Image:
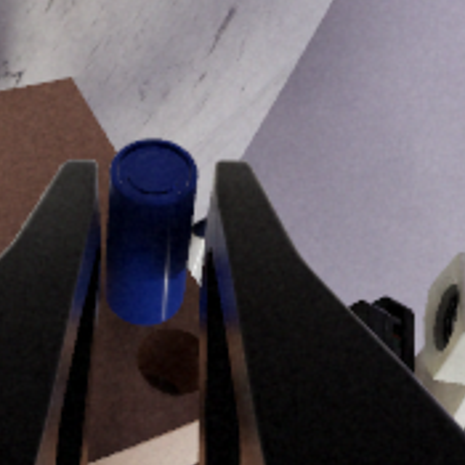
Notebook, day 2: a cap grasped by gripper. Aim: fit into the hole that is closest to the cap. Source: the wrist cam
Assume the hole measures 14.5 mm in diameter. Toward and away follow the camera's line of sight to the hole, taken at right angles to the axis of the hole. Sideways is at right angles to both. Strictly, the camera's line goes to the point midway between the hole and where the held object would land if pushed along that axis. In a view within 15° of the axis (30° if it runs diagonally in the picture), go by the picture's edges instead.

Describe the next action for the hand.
Swing the cap's back end 9 degrees right and 5 degrees away from the camera, pivoting on its leading end. Move the cap 10.5 mm right and 1.2 mm toward the camera. Then guide it straight in.

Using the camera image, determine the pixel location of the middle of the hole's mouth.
[174, 361]

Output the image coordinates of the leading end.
[144, 291]

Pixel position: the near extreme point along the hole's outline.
[160, 391]

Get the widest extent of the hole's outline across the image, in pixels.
77

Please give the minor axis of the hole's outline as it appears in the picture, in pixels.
65

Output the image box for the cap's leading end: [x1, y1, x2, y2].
[104, 259, 184, 325]

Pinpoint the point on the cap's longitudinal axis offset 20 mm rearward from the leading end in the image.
[149, 226]

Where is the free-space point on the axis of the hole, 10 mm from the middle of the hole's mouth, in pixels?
[188, 336]

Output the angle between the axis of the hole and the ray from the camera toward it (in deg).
31

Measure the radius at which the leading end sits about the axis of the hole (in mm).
10.6
